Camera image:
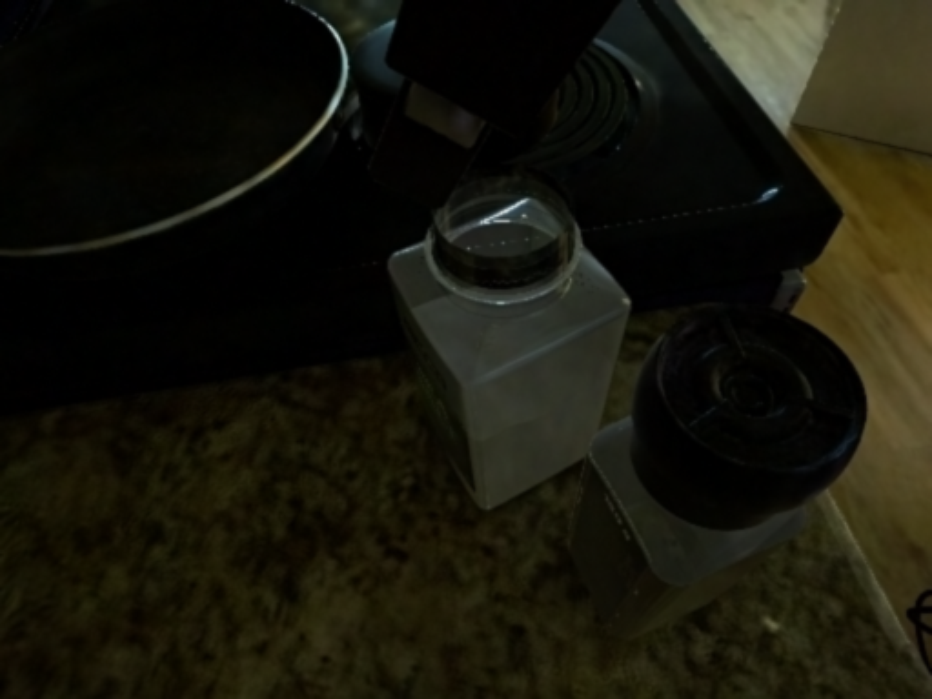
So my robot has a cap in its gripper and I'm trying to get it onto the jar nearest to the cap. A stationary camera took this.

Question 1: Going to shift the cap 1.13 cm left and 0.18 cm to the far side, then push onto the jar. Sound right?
Not yet. That move goes the wrong way. Swing the cap's top 4° to the near side, pivoting on its lower end. Shift the cap 1.13 cm right and 0.18 cm to the far side. Then push it straight on.
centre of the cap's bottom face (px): [459, 117]
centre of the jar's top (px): [501, 207]
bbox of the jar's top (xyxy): [428, 160, 575, 260]
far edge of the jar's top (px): [497, 161]
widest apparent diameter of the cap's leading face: 194 px
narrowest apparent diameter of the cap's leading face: 100 px
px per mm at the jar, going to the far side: 2.0
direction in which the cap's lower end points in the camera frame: [0.09, 0.63, 0.77]
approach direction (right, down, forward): [0.07, 0.57, 0.82]
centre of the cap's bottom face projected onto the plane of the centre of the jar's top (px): [467, 213]
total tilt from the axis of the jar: 4°
